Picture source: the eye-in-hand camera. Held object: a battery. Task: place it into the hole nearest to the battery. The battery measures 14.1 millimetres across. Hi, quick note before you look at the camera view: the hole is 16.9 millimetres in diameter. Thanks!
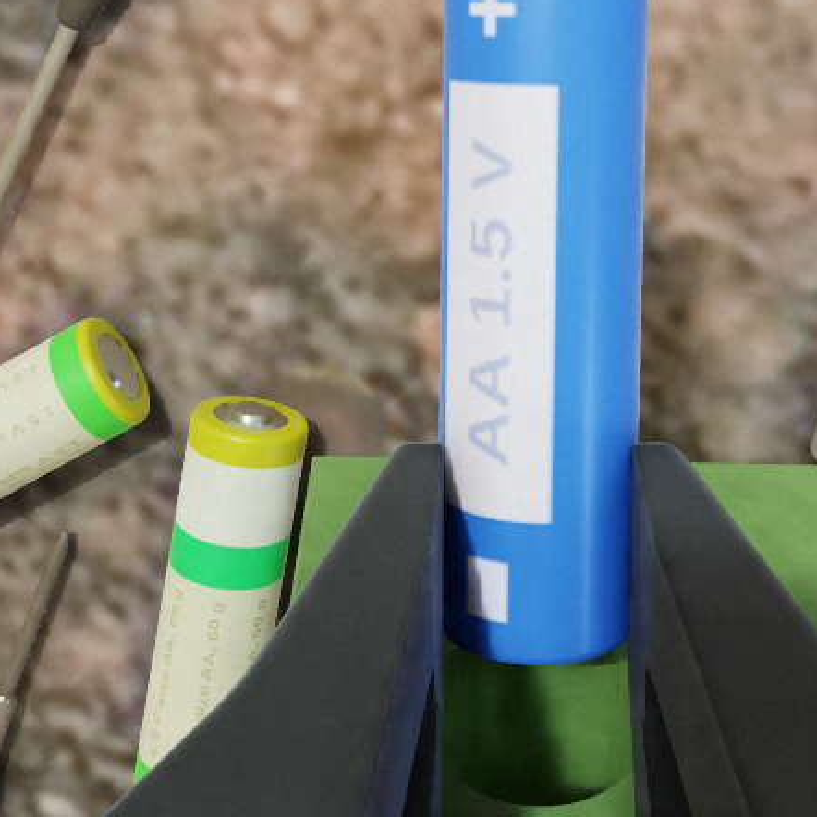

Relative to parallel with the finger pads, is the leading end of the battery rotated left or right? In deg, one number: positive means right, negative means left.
-1
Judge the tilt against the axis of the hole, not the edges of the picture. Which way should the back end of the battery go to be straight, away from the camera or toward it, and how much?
Toward the camera, 20 degrees.
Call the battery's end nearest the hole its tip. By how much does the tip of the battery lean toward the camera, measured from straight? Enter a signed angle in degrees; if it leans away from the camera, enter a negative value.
20°
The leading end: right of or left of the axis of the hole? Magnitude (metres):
left, 0.0004 m
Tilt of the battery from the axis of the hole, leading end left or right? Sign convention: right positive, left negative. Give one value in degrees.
2
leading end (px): (535, 630)
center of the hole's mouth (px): (535, 710)
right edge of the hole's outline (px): (650, 719)
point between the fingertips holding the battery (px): (536, 510)
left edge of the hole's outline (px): (421, 701)
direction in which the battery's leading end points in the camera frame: [-0.01, 1.00, 0.07]
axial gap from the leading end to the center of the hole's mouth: 0.0078 m
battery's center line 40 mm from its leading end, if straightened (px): (564, 125)
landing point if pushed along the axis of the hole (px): (530, 711)
